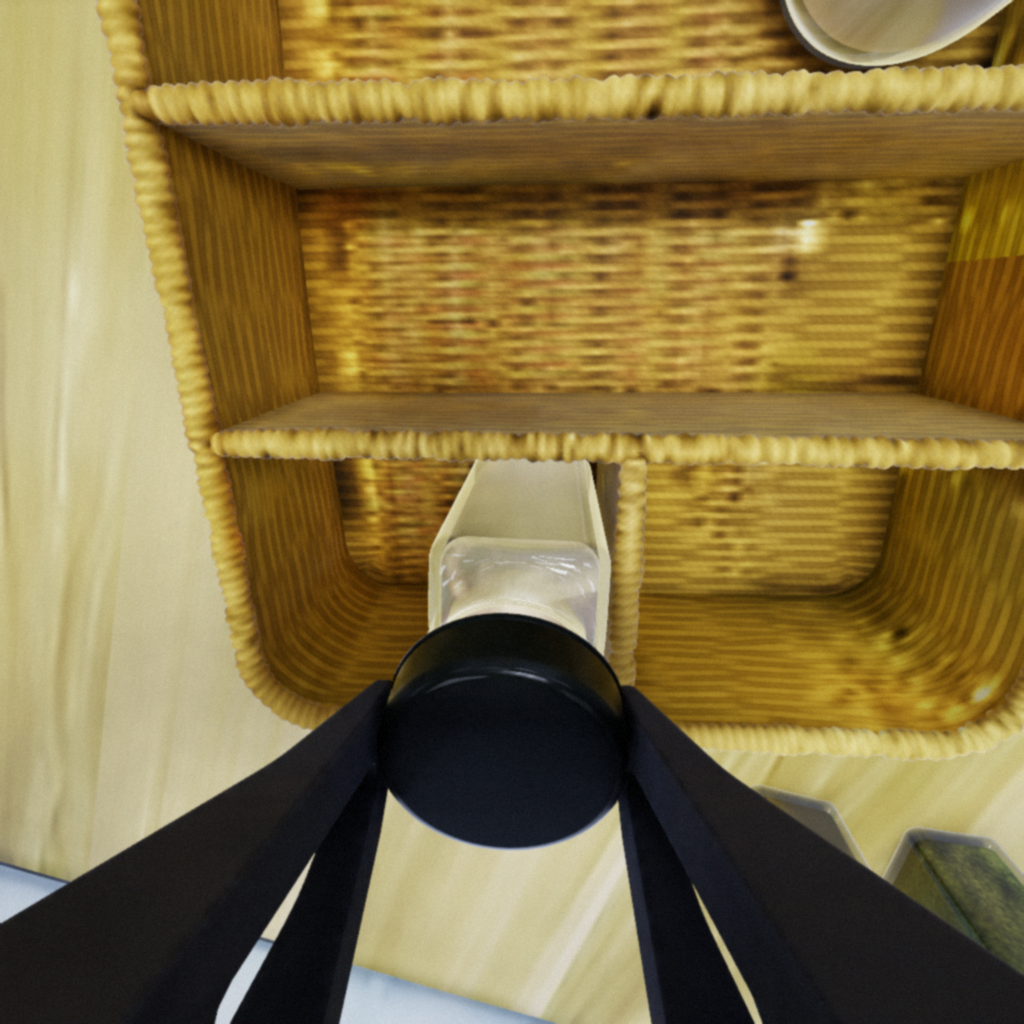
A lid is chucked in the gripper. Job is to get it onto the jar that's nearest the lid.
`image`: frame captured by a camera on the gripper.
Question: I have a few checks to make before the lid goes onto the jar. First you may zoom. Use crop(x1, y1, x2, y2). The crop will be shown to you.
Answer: crop(260, 580, 660, 980)
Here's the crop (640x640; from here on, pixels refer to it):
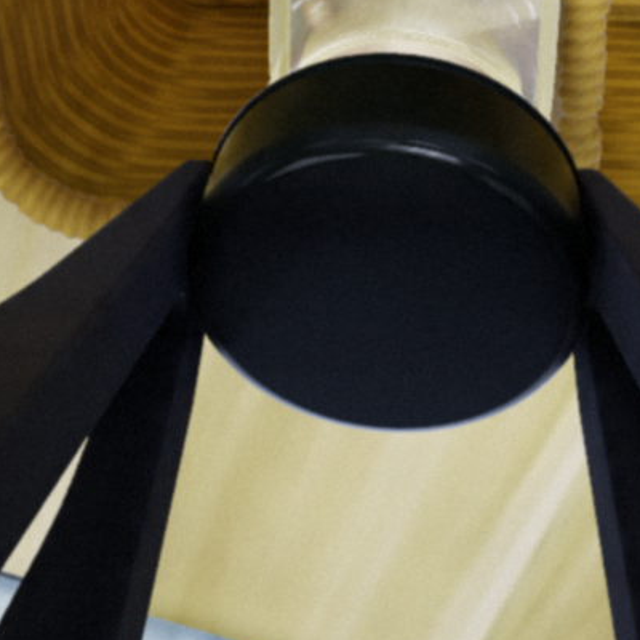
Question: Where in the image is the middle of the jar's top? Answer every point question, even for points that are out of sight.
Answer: x=401, y=156
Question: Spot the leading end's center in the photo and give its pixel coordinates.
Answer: x=394, y=207
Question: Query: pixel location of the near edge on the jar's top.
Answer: x=416, y=24
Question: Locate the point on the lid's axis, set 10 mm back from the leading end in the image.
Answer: x=387, y=275
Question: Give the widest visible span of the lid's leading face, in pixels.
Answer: 375
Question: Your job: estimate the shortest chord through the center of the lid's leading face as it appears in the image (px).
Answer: 287
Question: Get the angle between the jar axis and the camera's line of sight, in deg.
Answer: 36
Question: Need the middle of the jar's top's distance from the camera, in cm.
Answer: 12.0 cm
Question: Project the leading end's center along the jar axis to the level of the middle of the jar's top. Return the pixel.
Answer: x=400, y=157
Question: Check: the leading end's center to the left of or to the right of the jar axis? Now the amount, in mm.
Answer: 0.2 mm left
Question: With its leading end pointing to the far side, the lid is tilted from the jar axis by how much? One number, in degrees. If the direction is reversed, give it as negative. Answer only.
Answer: -4
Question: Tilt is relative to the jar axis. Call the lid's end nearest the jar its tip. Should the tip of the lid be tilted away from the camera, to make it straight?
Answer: Yes
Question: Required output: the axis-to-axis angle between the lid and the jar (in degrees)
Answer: 4
